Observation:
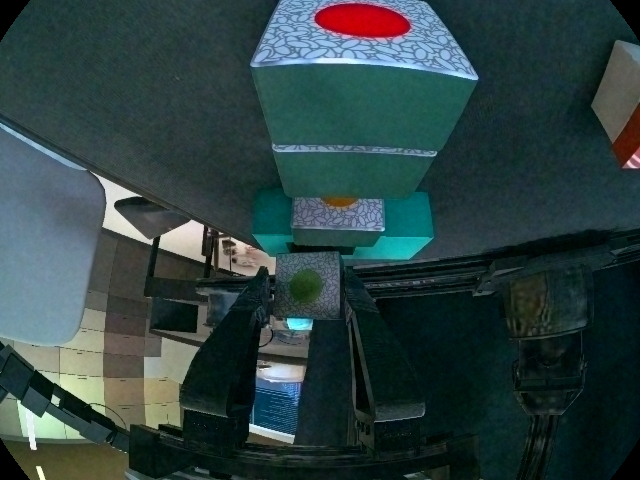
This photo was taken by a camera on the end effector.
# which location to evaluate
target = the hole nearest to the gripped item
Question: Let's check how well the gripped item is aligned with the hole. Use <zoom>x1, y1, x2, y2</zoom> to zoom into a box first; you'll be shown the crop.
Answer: <zoom>210, 210, 360, 360</zoom>
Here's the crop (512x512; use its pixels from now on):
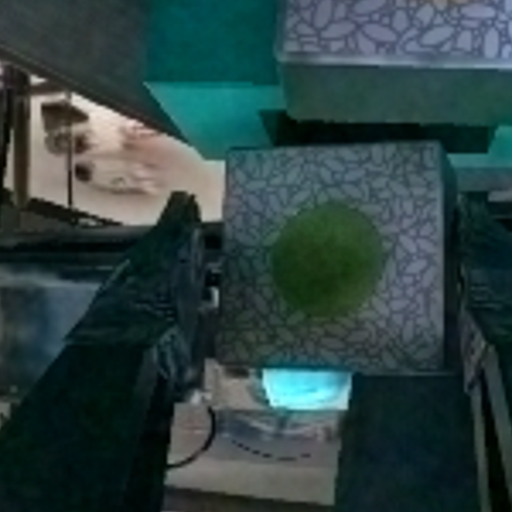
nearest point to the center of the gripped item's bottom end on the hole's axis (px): (379, 153)
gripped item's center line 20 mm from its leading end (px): (341, 272)
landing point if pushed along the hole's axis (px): (345, 138)

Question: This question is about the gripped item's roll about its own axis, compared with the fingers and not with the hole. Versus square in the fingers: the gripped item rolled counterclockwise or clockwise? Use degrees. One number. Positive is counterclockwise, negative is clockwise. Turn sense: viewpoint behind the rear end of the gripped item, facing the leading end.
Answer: 13

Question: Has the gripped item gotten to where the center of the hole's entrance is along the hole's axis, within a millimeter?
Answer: no

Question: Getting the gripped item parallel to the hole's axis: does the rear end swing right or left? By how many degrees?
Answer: 0°
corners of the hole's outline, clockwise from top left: (256, 108), (502, 113), (487, 154), (275, 149)
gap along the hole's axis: 3.6 mm

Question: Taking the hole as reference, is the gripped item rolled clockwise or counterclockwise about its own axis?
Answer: counterclockwise

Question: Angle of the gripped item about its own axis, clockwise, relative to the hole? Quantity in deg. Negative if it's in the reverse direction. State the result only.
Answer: -11
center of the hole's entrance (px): (380, 133)
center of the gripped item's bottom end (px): (345, 158)

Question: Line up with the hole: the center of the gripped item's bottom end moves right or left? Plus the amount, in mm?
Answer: 5.9 mm right

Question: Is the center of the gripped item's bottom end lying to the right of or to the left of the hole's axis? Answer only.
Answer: left

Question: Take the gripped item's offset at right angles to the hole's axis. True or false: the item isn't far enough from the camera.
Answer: False

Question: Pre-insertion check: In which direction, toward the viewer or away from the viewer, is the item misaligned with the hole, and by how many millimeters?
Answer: Away from the viewer, 4.0 mm
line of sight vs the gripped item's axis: 76°
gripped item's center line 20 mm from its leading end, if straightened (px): (340, 272)
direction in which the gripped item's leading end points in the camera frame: [0.02, -0.95, 0.31]

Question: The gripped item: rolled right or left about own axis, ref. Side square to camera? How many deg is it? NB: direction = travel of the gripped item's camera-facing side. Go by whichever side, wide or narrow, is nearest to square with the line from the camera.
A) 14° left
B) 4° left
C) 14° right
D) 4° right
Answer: A
